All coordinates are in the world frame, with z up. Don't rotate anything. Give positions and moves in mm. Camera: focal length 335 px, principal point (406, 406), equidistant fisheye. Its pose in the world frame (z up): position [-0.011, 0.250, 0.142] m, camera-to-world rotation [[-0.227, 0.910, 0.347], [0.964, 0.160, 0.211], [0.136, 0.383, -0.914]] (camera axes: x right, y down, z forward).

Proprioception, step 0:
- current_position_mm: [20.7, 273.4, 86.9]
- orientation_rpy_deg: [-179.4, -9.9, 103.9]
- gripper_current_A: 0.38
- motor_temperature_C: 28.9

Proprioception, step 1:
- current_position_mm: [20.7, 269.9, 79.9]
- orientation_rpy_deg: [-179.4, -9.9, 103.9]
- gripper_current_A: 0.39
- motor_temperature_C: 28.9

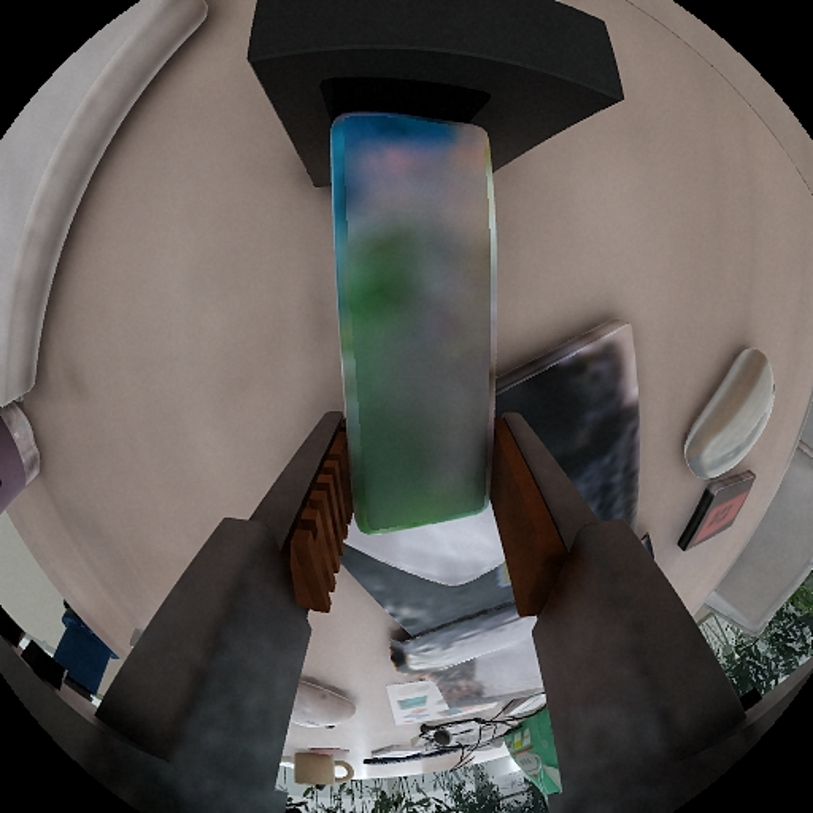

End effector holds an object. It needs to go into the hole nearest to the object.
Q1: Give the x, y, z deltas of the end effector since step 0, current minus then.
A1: [0.0, -3.5, -7.0]
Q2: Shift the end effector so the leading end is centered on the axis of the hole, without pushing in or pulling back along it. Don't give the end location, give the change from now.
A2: [0.3, -1.3, 4.8]
